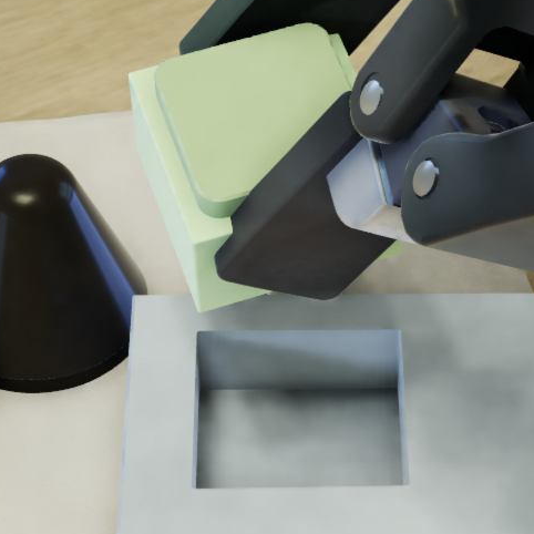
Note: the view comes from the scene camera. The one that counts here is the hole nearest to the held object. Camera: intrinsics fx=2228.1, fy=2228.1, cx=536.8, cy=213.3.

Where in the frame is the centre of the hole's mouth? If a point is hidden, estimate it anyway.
(300, 406)
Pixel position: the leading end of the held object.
(267, 200)
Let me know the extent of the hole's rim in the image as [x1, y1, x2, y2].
[191, 329, 409, 488]
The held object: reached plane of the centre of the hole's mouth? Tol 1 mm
no
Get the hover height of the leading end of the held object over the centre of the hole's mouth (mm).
32.2
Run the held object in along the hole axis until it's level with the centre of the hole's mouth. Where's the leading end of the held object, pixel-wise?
(268, 344)
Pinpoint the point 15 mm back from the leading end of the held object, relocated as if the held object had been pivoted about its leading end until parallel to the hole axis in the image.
(266, 126)
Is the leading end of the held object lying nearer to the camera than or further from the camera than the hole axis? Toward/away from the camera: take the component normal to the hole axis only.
further
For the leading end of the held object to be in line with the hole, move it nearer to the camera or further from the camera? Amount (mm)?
13.5 mm nearer
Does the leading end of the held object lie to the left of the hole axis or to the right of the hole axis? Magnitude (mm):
5.1 mm left
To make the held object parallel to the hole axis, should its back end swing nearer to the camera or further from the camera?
further
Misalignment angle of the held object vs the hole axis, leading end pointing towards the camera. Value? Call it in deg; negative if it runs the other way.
-13
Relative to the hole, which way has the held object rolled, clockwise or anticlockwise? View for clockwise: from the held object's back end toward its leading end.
anticlockwise
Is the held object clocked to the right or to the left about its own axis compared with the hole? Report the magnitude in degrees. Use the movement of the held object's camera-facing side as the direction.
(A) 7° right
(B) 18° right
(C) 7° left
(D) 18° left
B
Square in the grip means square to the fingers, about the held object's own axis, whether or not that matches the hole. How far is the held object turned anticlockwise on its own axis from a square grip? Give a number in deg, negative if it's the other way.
9
